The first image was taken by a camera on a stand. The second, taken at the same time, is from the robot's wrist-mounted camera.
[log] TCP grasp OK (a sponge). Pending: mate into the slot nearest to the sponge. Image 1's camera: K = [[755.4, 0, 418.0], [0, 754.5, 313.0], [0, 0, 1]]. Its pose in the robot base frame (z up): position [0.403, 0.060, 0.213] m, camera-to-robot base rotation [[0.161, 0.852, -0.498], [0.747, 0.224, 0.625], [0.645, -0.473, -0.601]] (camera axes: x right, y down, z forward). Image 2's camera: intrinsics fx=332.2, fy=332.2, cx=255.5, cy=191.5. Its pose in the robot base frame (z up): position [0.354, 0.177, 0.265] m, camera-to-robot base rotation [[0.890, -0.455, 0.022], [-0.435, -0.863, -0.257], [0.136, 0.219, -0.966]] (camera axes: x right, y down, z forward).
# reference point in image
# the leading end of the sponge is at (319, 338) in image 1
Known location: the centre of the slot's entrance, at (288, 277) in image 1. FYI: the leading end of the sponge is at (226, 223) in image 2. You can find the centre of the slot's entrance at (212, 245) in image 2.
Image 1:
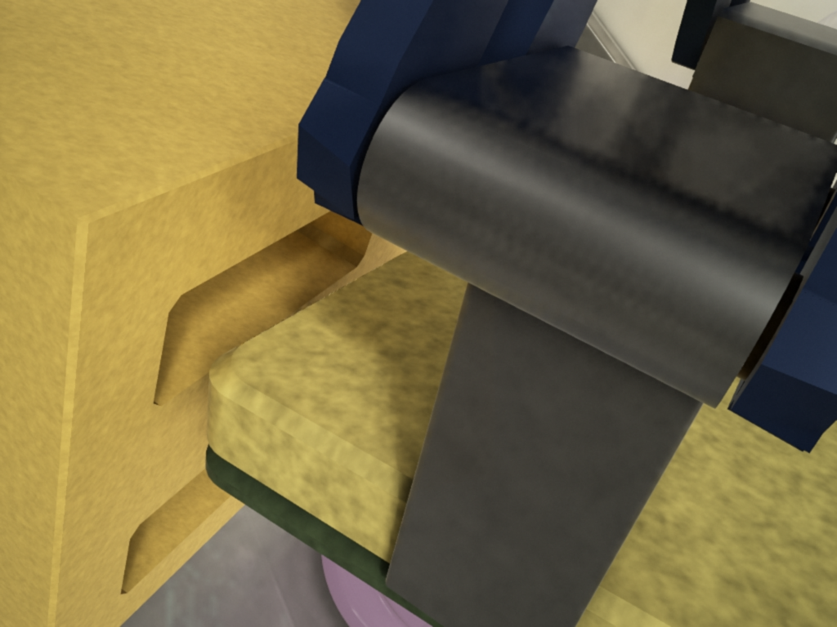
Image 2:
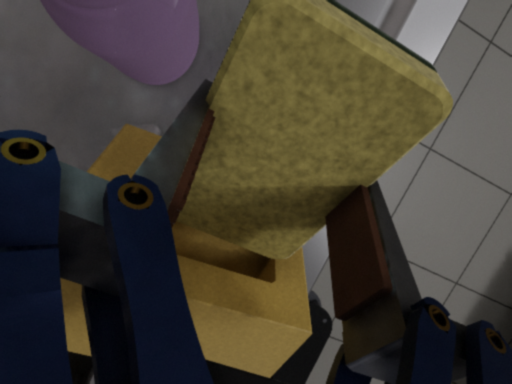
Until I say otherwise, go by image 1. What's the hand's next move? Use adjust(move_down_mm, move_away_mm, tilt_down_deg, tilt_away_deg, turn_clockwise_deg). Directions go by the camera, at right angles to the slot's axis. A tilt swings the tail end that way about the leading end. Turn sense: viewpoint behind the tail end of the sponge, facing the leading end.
adjust(-6.2, -2.1, 5, 10, -1)
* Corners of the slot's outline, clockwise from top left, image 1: (170, 300), (392, 176), (361, 263), (151, 413)
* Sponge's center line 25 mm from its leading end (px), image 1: (440, 401)
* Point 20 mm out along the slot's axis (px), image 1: (382, 335)
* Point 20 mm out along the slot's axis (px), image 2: (227, 215)
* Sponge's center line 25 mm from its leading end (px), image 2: (250, 191)
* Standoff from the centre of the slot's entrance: 10.0 mm
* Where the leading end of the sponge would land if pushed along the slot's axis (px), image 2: (218, 238)
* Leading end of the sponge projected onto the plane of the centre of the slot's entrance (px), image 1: (273, 309)
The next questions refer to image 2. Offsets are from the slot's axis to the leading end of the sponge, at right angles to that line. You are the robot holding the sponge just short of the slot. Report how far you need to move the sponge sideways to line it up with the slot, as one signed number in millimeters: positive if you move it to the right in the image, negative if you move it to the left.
-1.1 mm
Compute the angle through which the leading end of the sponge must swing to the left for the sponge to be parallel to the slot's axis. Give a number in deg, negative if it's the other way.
-6.8
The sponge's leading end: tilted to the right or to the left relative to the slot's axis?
Left
